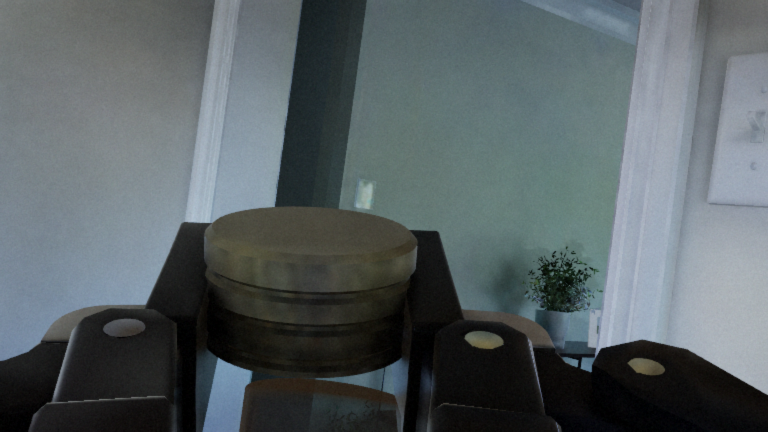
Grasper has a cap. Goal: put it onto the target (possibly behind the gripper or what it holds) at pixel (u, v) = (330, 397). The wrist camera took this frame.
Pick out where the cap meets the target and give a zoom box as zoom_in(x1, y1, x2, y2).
zoom_in(80, 2, 510, 432)
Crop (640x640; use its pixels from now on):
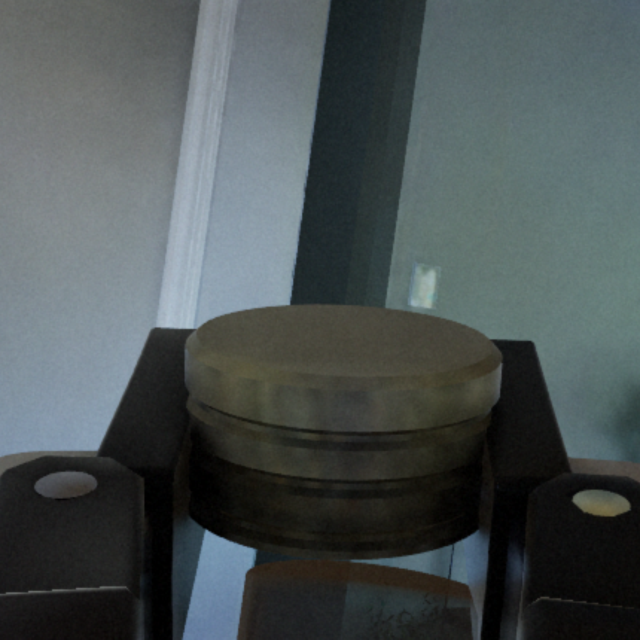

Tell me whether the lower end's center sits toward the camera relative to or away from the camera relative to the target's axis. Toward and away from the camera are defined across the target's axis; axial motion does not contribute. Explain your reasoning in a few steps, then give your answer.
Lower end at x=338, y=498, target at x=372, y=588
Gap along the axis ≈ 7.8 mm
Pushed straight on, it lands at x=328, y=575
Its miss has a component of 7.1 px away from the camera
Scale that way ≈ 2.07 px/mm
Offset = 7.1 / 2.07 = 3.4 mm
=> Away

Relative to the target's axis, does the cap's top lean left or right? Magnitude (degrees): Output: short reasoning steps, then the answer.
Lower end at x=338, y=498
10 mm back along its center line: x=343, y=404
If it were straight, that would be at x=351, y=400
The difference has a component of 7.6 px left
At about 9.99 px/mm, that's 7.6 / 9.99 = 0.8 mm
Its top leans asin(0.8 / 10) = 5° that way, so its lower end points right
=> Left, 5 degrees

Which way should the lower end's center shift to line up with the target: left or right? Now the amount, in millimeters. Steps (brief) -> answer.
Lower end at x=338, y=498, target at x=372, y=588
Gap along the axis ≈ 7.8 mm
Pushed straight on, it lands at x=328, y=575
Its miss has a component of 45.5 px left
Scale that way ≈ 10.03 px/mm
Offset = 45.5 / 10.03 = 4.5 mm
=> Right, 4.5 mm

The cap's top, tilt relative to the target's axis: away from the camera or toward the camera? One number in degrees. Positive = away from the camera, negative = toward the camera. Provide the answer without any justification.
-13
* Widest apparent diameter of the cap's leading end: 307 px
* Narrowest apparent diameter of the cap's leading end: 113 px
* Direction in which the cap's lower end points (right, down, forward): [-0.07, 0.97, 0.22]
